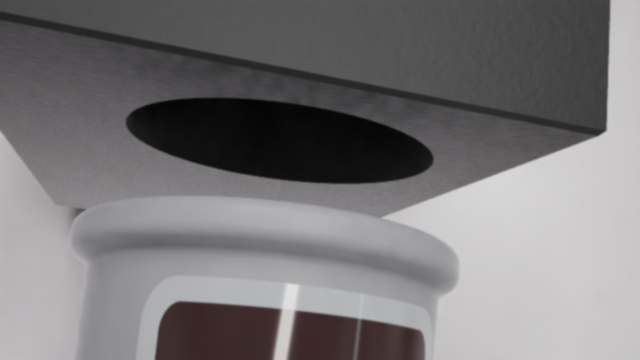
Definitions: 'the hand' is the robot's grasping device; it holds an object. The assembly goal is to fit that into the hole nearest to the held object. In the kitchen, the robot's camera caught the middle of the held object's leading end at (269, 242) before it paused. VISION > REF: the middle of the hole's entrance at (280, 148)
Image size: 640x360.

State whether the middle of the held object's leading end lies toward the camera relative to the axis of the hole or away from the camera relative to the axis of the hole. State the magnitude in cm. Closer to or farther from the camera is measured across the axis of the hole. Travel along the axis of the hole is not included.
toward, 1.88 cm
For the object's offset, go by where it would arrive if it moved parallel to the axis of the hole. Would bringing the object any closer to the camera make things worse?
Yes
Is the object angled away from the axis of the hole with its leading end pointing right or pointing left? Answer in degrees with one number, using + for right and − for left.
-1
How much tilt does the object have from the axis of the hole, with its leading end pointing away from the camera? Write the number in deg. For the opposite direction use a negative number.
4
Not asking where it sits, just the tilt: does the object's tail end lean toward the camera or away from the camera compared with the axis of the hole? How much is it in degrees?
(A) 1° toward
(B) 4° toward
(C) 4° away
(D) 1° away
B
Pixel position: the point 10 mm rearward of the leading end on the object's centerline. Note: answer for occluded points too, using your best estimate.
(259, 327)
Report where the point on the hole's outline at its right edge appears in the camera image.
(430, 168)
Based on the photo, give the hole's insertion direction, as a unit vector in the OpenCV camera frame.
[0.11, -0.97, 0.21]
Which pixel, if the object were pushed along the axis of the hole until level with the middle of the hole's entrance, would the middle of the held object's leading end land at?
(285, 112)
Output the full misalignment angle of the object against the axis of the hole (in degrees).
4°
